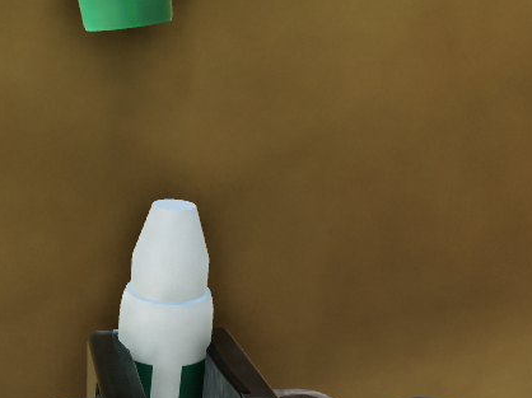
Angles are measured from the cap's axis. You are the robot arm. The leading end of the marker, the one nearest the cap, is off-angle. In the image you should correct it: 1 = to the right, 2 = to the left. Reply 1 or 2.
2
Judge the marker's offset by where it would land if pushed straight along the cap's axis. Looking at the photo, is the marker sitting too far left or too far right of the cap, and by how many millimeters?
Too far right, 4.5 mm
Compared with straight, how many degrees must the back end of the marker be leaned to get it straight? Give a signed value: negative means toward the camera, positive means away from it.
+2°
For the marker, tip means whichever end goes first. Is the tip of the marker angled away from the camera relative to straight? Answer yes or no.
yes
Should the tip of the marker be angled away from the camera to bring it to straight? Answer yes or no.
no
